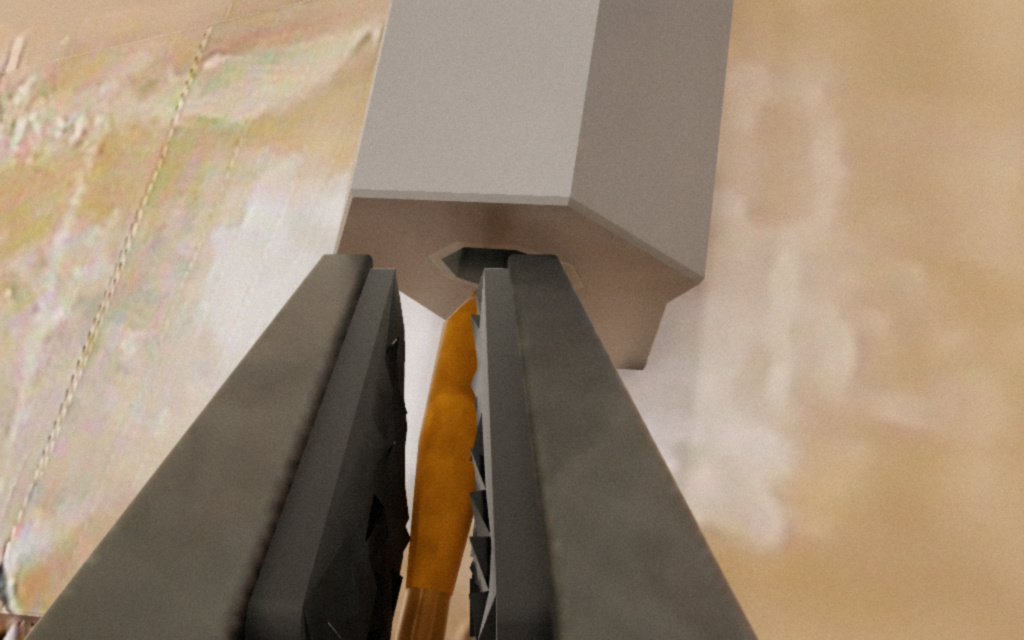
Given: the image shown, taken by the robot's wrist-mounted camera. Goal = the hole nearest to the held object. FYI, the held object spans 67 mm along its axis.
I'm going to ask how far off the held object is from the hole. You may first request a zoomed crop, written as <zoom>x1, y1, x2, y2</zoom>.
<zoom>280, 190, 700, 610</zoom>
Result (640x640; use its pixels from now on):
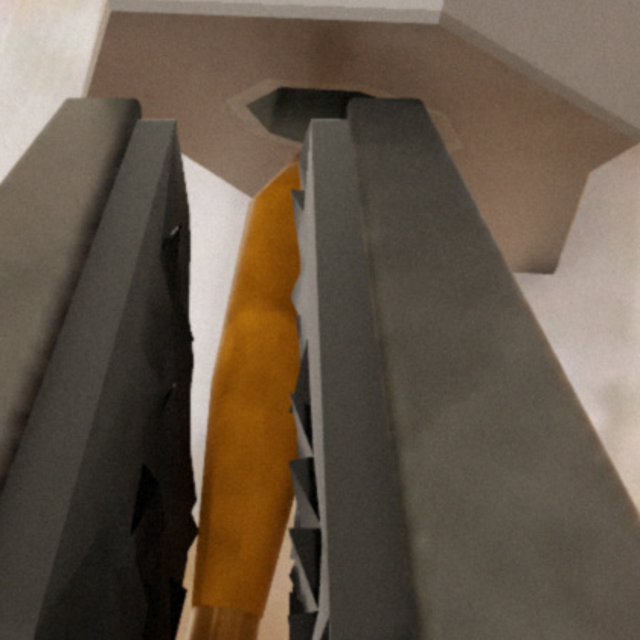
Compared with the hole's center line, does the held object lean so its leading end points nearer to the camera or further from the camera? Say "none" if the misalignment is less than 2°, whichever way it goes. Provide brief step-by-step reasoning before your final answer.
If it were straight, the held object would be seen about 72° from end-on
It's seen about 62° from end-on
Its tail end leans 72 - 62 = 10° nearer to the camera, so its leading end points further from the camera
Answer: Further
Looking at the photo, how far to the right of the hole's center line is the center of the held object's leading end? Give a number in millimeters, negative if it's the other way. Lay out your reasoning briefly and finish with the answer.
Leading end at (309, 142), hole at (345, 124)
Gap along the axis ≈ 0.4 mm
Pushed straight in, it lands at (310, 136)
Its miss has a component of 32.3 px to the left
Scale that way ≈ 15.68 px/mm
Offset = 32.3 / 15.68 = 2.1 mm
Answer: -2.1
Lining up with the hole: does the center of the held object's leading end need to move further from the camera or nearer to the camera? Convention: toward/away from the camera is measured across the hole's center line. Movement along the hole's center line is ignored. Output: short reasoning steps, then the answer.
Leading end at (309, 142), hole at (345, 124)
Gap along the axis ≈ 0.4 mm
Pushed straight in, it lands at (310, 136)
Its miss has a component of 17.8 px further from the camera
Scale that way ≈ 5.01 px/mm
Offset = 17.8 / 5.01 = 3.6 mm
Answer: Nearer
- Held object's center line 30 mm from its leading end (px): (226, 613)
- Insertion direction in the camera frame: [0.16, -0.95, 0.28]
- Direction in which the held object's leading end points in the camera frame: [0.14, -0.89, 0.44]
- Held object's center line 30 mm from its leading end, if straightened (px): (225, 619)
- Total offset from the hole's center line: 4.1 mm
